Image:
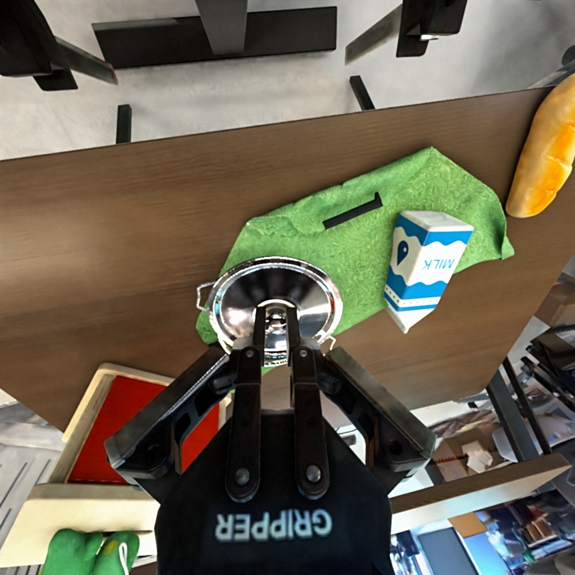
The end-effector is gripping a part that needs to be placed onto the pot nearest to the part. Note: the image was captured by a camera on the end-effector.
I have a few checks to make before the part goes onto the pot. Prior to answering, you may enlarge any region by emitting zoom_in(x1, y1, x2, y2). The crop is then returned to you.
zoom_in(160, 160, 420, 420)
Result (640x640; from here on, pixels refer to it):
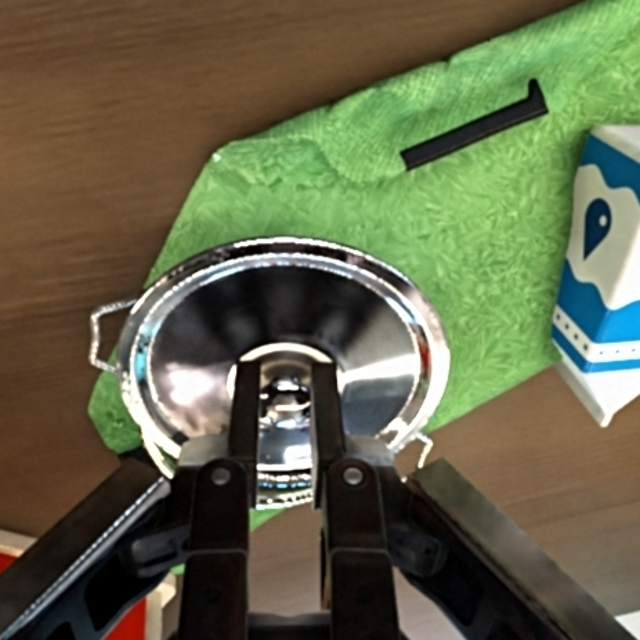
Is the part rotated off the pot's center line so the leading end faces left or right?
right
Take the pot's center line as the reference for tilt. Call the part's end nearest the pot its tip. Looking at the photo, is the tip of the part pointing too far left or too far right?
It's pointing too far right.
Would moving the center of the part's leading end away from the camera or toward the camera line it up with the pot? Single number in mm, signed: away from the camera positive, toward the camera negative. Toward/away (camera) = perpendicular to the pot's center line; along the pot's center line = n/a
+29.9
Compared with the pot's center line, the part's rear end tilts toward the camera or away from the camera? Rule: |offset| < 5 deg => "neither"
neither
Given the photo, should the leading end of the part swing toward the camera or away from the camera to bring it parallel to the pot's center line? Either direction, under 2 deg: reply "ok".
ok
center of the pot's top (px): (282, 418)
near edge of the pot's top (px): (259, 303)
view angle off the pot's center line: 45 deg
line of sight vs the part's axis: 43 deg
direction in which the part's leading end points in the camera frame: [-0.04, -0.60, 0.80]
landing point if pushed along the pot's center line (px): (279, 351)
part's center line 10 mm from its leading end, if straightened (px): (289, 399)
